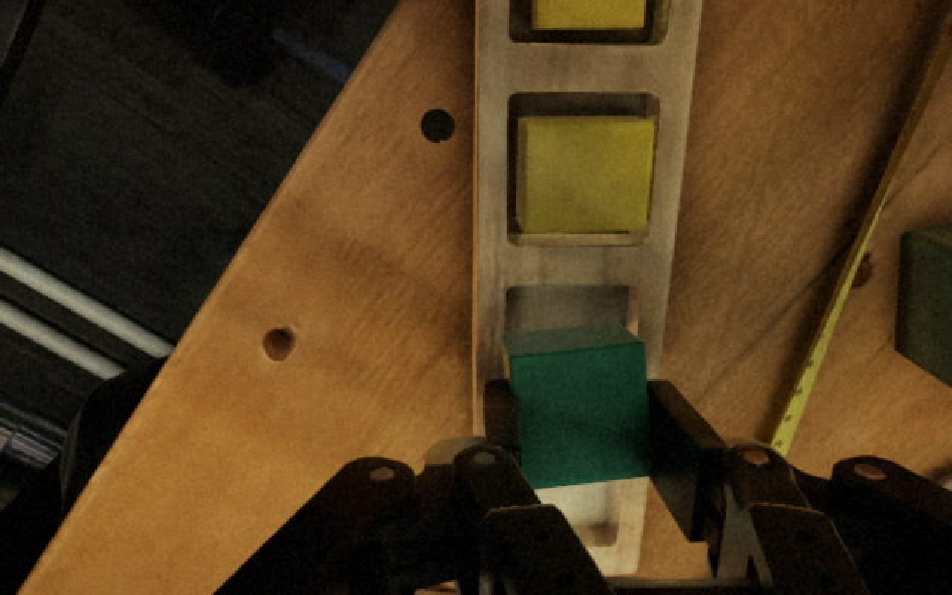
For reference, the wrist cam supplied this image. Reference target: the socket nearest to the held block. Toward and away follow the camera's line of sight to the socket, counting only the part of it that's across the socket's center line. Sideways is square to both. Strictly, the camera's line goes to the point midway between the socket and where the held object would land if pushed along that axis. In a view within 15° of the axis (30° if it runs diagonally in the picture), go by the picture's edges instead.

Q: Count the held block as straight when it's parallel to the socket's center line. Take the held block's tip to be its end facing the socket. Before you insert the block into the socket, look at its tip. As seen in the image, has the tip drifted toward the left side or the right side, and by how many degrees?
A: The left side, 4 degrees

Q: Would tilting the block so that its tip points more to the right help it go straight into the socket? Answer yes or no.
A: yes

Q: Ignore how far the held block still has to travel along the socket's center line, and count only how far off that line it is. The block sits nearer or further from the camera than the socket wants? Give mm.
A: Further, 4.4 mm.

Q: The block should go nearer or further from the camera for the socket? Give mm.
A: Nearer, 4.4 mm.

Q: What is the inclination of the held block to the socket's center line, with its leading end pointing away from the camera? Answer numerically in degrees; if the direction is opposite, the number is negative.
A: 10

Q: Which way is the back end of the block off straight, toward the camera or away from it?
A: Toward the camera, by 10°.

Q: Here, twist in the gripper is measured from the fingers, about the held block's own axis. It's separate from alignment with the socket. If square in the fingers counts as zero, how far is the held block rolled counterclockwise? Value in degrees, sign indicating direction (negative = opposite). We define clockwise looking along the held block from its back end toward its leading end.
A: 7

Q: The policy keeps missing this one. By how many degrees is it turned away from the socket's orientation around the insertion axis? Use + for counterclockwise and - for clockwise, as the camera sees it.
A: 6°

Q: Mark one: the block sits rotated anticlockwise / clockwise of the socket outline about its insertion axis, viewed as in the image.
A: anticlockwise
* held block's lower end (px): (565, 387)
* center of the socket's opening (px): (570, 350)
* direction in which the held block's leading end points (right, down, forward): [-0.04, -0.17, 0.98]
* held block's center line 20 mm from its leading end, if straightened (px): (578, 427)
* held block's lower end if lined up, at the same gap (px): (577, 368)
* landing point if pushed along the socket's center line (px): (558, 369)
